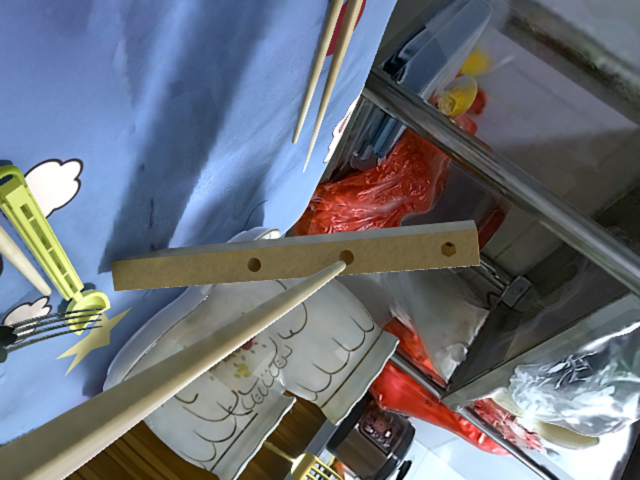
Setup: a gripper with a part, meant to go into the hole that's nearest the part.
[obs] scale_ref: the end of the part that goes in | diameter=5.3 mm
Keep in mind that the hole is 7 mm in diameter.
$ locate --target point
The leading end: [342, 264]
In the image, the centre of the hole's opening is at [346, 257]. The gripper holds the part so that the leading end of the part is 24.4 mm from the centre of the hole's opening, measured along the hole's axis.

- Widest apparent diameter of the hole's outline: 15 px
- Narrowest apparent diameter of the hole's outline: 15 px
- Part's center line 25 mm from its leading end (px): [324, 276]
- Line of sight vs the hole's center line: 14°
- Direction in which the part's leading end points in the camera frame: [0.31, -0.13, 0.94]
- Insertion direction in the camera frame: [0.25, -0.10, 0.96]

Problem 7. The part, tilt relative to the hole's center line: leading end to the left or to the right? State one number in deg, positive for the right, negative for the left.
3

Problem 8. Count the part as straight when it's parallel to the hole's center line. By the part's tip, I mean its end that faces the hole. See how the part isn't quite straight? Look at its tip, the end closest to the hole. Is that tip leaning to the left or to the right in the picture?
Right

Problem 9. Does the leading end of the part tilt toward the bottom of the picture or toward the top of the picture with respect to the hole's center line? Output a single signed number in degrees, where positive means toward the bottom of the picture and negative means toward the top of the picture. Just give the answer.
-1

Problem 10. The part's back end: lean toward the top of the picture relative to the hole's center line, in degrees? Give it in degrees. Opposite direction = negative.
-1
